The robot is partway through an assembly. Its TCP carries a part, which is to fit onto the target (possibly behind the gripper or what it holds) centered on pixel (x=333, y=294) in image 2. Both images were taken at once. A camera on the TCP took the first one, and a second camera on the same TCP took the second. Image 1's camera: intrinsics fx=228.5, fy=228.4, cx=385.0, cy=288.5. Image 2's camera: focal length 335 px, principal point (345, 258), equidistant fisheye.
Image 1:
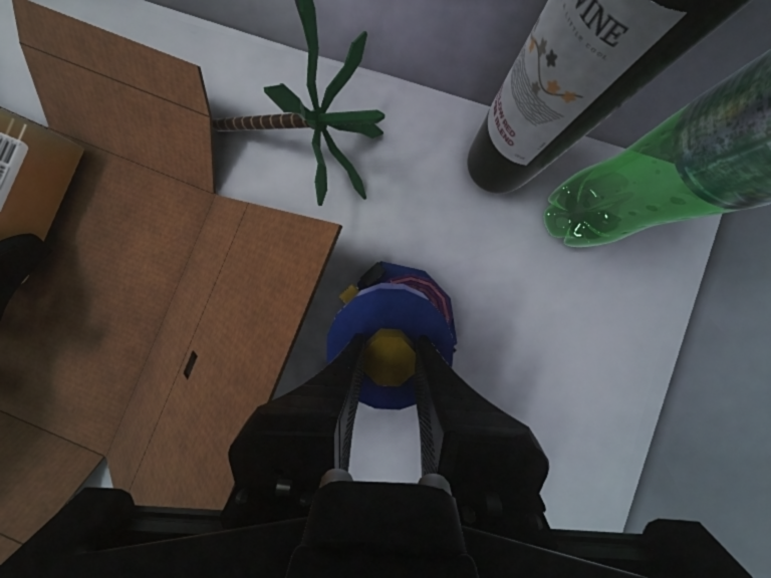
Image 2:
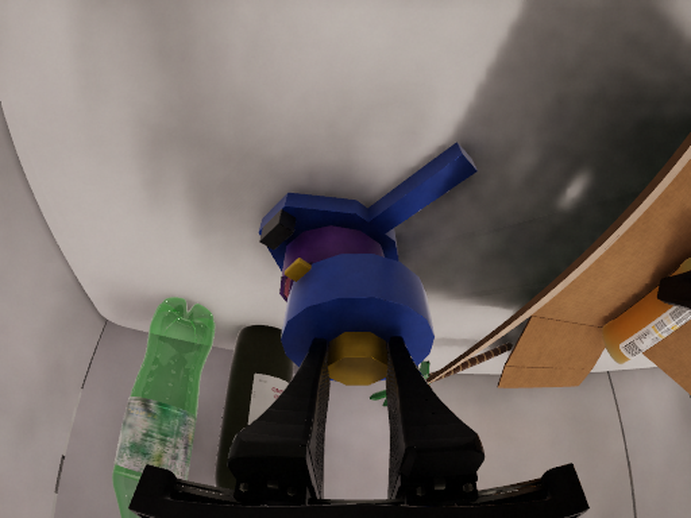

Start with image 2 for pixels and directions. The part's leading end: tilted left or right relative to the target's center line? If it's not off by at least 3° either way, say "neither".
neither
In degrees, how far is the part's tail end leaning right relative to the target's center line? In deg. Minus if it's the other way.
0
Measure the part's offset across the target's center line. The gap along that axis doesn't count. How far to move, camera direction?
12.9 mm away from the camera.
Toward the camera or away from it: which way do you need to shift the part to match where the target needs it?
Away
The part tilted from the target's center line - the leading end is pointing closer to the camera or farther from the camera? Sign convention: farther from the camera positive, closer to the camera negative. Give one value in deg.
9
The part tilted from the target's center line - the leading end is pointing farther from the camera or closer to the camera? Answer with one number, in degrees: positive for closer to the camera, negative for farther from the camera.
-9
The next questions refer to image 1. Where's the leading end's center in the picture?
(390, 335)
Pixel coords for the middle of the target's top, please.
(409, 316)
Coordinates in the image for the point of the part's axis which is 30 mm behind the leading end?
(389, 354)
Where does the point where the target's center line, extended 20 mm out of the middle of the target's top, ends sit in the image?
(412, 318)
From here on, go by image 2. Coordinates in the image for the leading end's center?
(357, 305)
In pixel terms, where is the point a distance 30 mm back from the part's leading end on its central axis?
(357, 354)
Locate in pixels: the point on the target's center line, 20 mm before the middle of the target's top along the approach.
(331, 324)
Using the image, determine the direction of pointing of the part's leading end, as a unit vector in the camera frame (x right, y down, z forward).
[0.02, -0.66, 0.75]
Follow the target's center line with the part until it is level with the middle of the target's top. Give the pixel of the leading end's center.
(357, 281)
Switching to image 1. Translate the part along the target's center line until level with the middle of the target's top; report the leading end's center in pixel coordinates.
(389, 331)
